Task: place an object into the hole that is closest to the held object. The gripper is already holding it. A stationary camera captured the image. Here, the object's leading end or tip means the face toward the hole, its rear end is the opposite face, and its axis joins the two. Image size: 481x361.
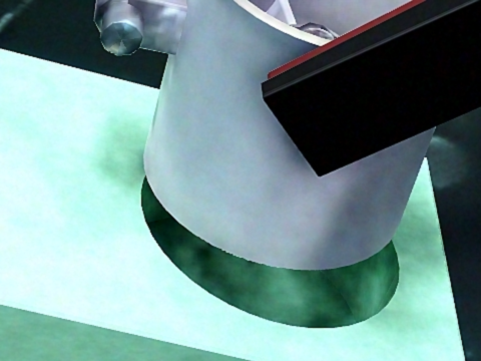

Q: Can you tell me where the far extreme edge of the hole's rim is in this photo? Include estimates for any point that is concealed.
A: (304, 160)

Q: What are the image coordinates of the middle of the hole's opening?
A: (271, 230)

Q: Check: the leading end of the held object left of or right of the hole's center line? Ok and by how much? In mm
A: 4 mm left

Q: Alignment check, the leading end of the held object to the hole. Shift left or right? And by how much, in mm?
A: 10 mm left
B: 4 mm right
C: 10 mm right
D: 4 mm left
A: B

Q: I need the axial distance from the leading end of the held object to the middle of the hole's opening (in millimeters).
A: 5

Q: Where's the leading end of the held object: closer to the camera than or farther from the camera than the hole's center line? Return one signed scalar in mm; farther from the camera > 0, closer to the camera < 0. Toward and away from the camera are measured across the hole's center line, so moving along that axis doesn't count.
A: 9

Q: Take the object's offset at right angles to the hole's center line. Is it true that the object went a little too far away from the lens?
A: Yes

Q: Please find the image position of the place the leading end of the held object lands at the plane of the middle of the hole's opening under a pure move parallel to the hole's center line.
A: (265, 199)

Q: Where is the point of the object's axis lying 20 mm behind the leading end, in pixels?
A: (296, 108)

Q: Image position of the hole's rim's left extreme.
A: (147, 171)

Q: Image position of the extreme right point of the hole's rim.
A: (396, 289)

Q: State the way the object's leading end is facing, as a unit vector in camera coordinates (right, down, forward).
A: [-0.25, 0.75, 0.61]

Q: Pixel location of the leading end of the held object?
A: (273, 182)
